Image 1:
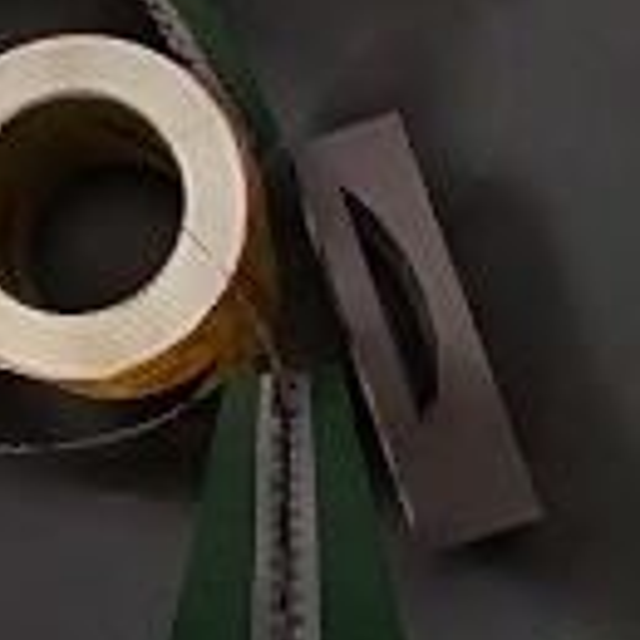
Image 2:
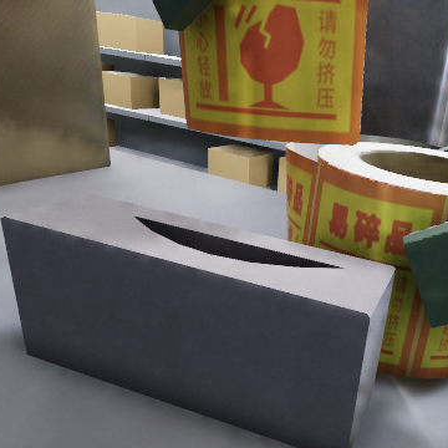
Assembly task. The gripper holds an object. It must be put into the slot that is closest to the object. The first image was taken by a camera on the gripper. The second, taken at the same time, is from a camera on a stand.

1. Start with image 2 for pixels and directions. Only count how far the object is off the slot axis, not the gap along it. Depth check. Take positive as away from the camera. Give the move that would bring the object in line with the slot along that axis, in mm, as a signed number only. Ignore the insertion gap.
-29

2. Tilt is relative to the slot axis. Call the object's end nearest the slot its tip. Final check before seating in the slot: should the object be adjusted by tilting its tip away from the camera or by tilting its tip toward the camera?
It should be adjusted by tilting its tip 2° away from the camera.

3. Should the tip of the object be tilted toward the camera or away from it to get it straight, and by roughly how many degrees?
Away from the camera, 2°

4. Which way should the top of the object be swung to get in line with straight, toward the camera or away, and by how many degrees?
Toward the camera, 2°

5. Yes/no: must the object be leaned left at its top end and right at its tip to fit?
no

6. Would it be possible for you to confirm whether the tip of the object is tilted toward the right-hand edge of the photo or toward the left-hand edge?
It is tilted toward the right-hand edge.

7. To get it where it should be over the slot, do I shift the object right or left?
left

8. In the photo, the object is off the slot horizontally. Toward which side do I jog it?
The left side

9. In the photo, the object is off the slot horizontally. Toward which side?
The right side
